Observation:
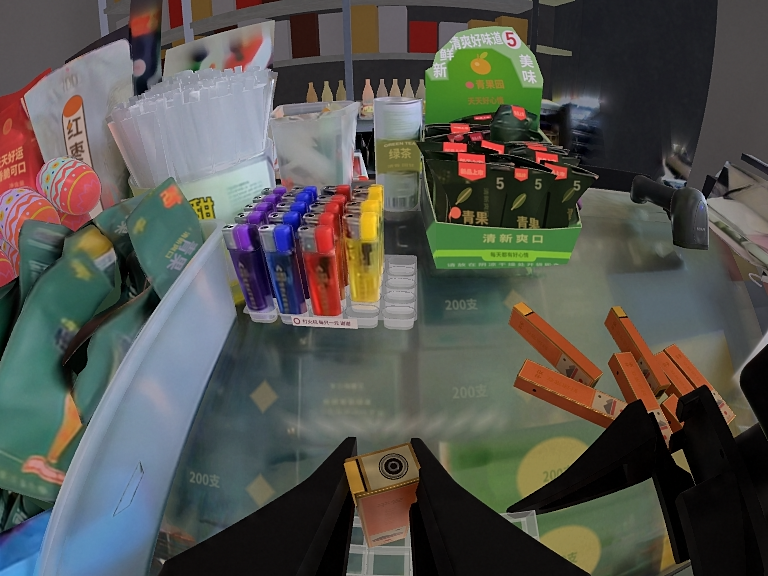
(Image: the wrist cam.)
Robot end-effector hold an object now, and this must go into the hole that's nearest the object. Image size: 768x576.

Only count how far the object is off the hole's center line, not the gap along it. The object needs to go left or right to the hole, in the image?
Right
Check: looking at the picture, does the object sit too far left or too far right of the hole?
Too far left
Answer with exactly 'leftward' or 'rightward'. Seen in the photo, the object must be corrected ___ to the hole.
rightward
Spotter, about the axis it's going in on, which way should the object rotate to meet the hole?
Clockwise
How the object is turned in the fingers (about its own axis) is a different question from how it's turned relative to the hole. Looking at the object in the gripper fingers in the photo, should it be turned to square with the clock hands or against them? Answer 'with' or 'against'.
with
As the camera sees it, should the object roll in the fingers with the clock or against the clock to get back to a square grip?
with the clock
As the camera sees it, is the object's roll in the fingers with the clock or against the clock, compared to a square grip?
against the clock
